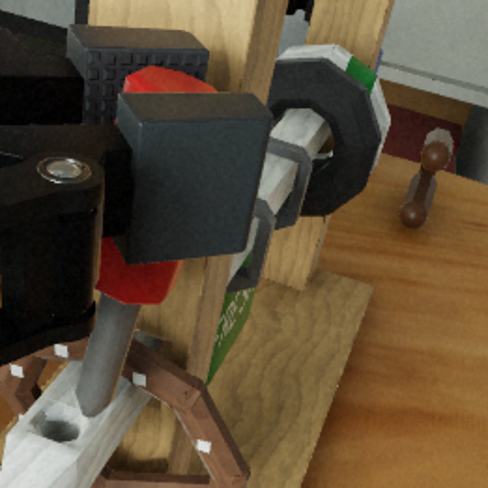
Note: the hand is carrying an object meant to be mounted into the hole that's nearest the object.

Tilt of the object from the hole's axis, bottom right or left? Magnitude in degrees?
left, 8°

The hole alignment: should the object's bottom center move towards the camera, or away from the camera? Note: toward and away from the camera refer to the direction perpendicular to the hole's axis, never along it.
away

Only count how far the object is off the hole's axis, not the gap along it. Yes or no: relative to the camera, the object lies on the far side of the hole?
No
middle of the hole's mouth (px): x=61, y=422
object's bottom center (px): x=88, y=413
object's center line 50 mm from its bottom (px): x=169, y=132
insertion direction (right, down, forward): [-0.19, 0.73, 0.66]
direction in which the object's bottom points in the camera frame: [-0.32, 0.71, 0.62]
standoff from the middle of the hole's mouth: 3.5 mm
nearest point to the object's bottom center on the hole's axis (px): x=62, y=407
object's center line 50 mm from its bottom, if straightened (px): x=115, y=121
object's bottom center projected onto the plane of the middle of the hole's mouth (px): x=87, y=429
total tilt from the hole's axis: 8°
